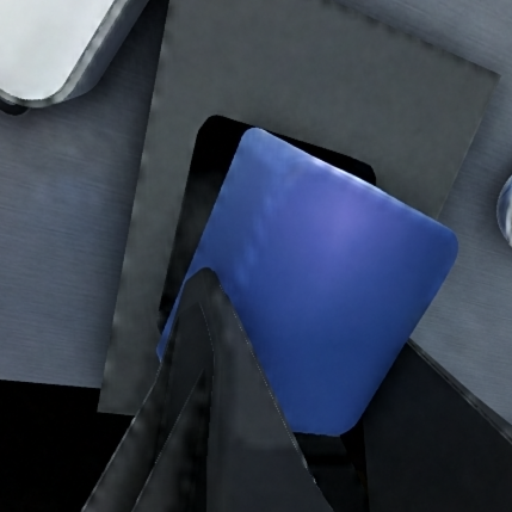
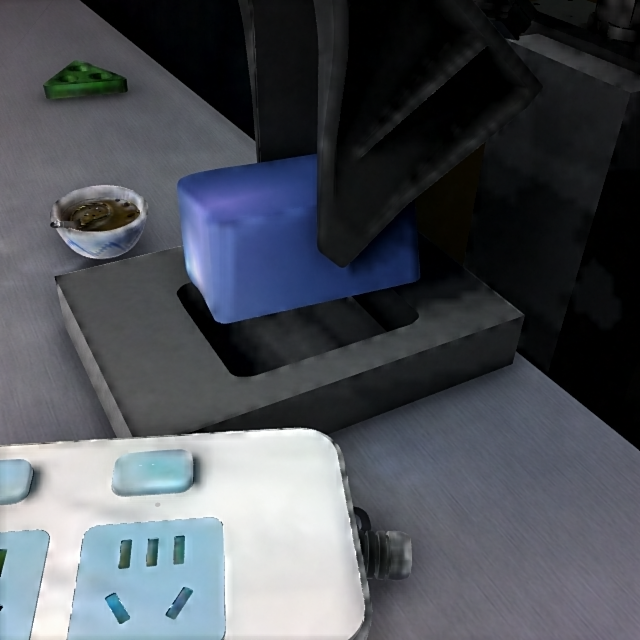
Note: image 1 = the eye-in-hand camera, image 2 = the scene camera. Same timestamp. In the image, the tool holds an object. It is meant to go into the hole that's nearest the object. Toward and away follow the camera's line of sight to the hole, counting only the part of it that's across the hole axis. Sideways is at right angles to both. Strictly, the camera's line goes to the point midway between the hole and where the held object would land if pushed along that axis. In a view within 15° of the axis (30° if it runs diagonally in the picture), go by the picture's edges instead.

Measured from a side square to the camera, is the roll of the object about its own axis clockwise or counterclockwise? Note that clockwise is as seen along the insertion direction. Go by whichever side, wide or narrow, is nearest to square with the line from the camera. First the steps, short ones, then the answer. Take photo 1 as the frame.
Across its leading end, its midline runs from (231, 368) to (328, 162)
Square to the camera, that would run from (193, 353) to (361, 192)
So it's rolled about 25° counterclockwise
Answer: counterclockwise
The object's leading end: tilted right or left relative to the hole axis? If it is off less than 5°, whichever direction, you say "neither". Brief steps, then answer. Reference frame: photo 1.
Leading end at (276, 273)
30 mm back along its center line: (318, 318)
If it were straight, that would be at (299, 316)
The difference has a component of 16.6 px right
At about 3.78 px/mm, that's 16.6 / 3.78 = 4.4 mm
Its rear end leans asin(4.4 / 30) = 8° that way, so its leading end points left
Answer: left
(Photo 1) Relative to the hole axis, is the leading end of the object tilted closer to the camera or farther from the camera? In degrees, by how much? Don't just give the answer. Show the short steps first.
Leading end at (276, 273)
30 mm back along its center line: (318, 318)
If it were straight, that would be at (299, 316)
The difference has a component of 12.5 px farther from the camera
At about 3.21 px/mm, that's 12.5 / 3.21 = 3.9 mm
Its rear end leans asin(3.9 / 30) = 7° that way, so its leading end points closer to the camera
Answer: closer, 7°
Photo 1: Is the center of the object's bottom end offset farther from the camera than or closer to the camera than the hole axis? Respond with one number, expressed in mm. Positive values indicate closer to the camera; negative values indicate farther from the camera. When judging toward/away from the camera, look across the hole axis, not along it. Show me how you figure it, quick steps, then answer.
Photo 1: leading end at (276, 273), hole at (264, 254)
Photo 2: leading end at (297, 273), hole at (295, 303)
Let g be the gap along the axis, d the offset away from photo 1's camera, and s the offset to the right in photo 1
s ≈ 0.5 mm
In photo 1 it looks 7.1 mm out along the axis: 0.38 g + 0.93 d = 7.1
In photo 2 it looks 10.8 mm out along the axis: 0.81 g + 0.56 d + 0.19 s = 10.8
Solving: g = 11.1 mm, d = 3.1 mm
Answer: -3.1
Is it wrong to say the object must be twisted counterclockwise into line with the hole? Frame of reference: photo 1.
No
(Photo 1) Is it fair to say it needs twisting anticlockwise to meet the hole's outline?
Yes
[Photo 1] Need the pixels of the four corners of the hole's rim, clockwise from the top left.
(202, 108), (383, 167), (309, 361), (152, 336)
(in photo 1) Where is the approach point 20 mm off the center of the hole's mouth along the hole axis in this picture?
(276, 277)
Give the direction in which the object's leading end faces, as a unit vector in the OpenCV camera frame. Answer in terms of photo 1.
[-0.39, -0.47, 0.79]
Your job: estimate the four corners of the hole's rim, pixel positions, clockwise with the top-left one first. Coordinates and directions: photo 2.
(170, 287), (342, 242), (425, 319), (235, 382)
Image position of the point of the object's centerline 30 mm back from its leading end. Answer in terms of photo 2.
(291, 194)
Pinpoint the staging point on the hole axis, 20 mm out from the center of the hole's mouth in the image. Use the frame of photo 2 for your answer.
(296, 257)
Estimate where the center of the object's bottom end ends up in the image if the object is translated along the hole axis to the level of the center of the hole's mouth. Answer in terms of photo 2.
(297, 298)
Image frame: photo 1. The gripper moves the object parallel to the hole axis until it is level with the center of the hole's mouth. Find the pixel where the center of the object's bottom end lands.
(269, 261)
